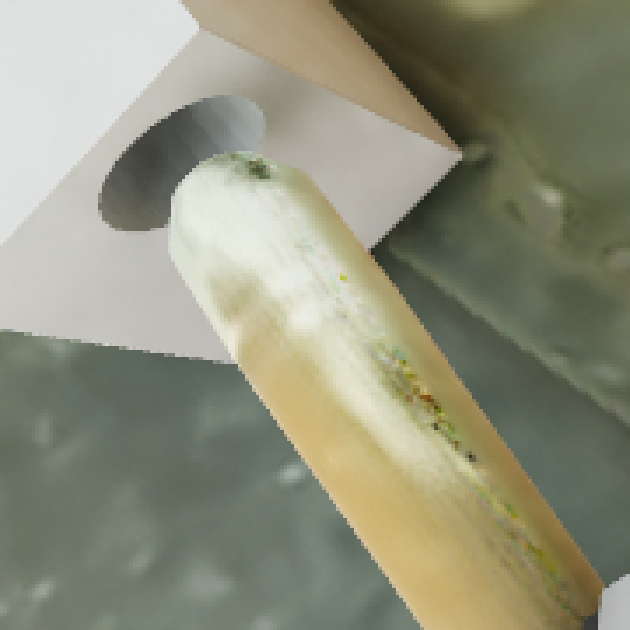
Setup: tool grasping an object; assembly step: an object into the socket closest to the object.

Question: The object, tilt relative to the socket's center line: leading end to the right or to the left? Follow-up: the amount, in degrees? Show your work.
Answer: Leading end at (216, 180)
50 mm back along its center line: (454, 523)
If it were straight, that would be at (479, 506)
The difference has a component of 30.2 px to the left
At about 9.4 px/mm, that's 30.2 / 9.4 = 3.2 mm
Its tail end leans asin(3.2 / 50) = 4° that way, so its leading end points to the right
=> Right, 4°

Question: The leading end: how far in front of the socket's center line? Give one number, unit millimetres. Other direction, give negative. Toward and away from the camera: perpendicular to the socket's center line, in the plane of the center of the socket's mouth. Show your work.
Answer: Leading end at (216, 180), socket at (183, 165)
Gap along the axis ≈ 5.3 mm
Pushed straight in, it lands at (190, 149)
Its miss has a component of 7.8 px toward the viewer
Scale that way ≈ 4.01 px/mm
Offset = 7.8 / 4.01 = 1.9 mm
=> 1.9
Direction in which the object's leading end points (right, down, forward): [-0.54, -0.75, 0.38]
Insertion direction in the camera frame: [-0.59, -0.72, 0.37]
